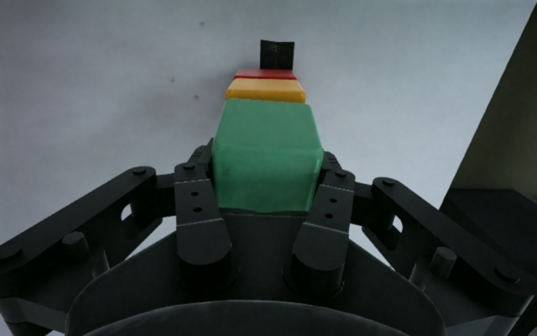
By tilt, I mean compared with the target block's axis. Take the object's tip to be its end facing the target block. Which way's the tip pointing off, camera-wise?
Toward the camera.

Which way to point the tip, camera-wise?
Away from the camera.

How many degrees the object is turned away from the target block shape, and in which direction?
2.8° clockwise

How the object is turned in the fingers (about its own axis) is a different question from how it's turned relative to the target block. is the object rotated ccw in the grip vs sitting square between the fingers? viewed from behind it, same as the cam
no

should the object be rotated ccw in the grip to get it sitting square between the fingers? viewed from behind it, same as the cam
yes

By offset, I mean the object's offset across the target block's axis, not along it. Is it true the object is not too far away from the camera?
No

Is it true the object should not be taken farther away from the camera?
Yes

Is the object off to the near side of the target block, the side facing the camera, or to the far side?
far
